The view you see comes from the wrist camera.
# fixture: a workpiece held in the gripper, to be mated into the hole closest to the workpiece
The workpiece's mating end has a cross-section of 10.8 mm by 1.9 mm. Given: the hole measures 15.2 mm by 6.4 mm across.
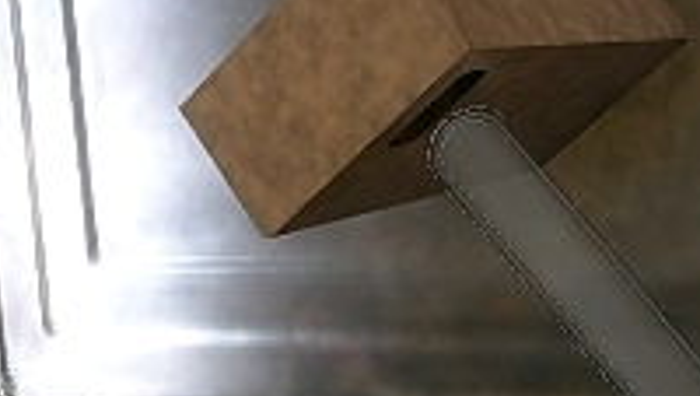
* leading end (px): x=446, y=119
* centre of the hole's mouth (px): x=437, y=108
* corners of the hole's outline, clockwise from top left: x=382, y=148, x=465, y=71, x=492, y=68, x=411, y=143
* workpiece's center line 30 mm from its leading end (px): x=606, y=309
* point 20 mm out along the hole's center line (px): x=531, y=241
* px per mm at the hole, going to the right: 8.3
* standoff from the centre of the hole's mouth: 1.8 mm
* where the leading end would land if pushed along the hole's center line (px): x=438, y=108
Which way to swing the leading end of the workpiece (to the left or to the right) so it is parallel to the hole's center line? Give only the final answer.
right
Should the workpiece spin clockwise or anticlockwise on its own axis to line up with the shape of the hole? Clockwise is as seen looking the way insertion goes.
anticlockwise
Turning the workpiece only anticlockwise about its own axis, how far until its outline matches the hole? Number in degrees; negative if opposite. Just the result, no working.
25
